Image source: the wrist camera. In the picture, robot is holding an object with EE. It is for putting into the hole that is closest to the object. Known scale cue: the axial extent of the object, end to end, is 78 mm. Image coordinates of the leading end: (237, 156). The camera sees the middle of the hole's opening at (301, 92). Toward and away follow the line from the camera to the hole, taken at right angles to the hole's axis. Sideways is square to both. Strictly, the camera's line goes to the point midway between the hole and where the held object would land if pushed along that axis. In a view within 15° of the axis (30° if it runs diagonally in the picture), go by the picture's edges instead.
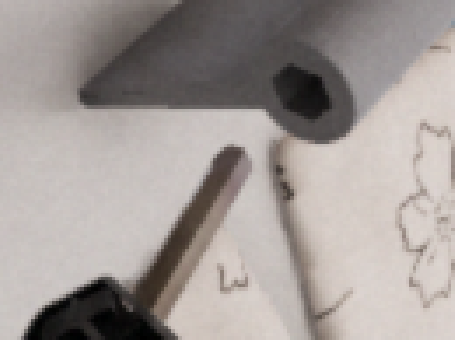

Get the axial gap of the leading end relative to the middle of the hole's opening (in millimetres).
20.5
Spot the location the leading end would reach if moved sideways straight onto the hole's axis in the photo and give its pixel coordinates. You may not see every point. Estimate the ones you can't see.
(233, 161)
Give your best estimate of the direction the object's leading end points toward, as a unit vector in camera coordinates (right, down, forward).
[0.45, -0.73, 0.52]
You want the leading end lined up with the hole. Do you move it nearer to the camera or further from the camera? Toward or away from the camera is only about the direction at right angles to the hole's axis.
further
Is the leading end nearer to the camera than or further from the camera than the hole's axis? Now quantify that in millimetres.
1.7 mm nearer
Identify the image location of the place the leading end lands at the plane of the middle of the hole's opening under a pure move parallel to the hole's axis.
(305, 87)
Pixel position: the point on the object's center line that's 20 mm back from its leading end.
(185, 244)
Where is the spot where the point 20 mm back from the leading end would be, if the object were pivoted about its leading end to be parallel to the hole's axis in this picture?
(164, 229)
